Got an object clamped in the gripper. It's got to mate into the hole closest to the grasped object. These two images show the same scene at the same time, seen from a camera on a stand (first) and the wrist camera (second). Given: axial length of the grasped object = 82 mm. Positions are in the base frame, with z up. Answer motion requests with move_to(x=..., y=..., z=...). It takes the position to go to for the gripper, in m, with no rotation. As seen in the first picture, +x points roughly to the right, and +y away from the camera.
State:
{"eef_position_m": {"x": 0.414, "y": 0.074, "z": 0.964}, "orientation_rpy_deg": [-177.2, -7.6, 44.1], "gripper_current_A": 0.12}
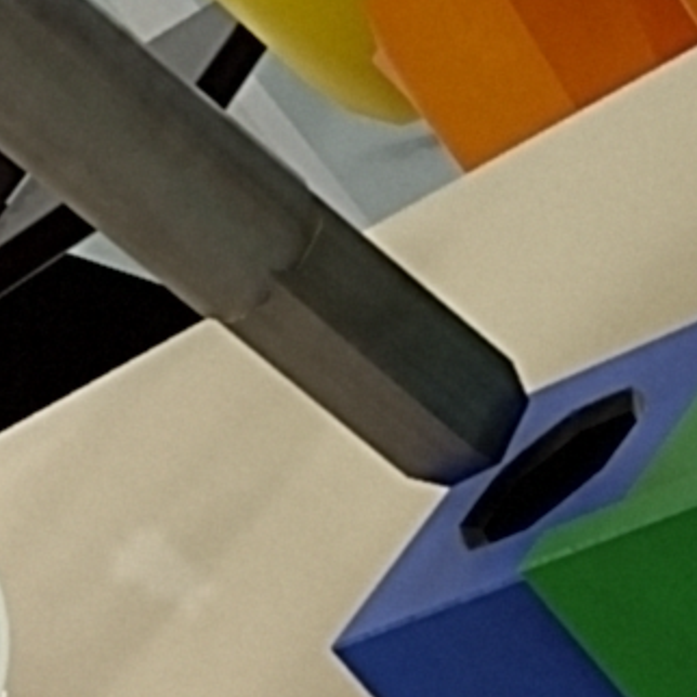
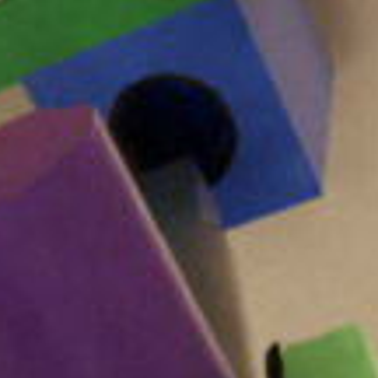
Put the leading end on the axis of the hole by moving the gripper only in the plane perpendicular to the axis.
move_to(x=0.416, y=0.069, z=0.964)

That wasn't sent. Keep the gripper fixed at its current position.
move_to(x=0.414, y=0.074, z=0.964)
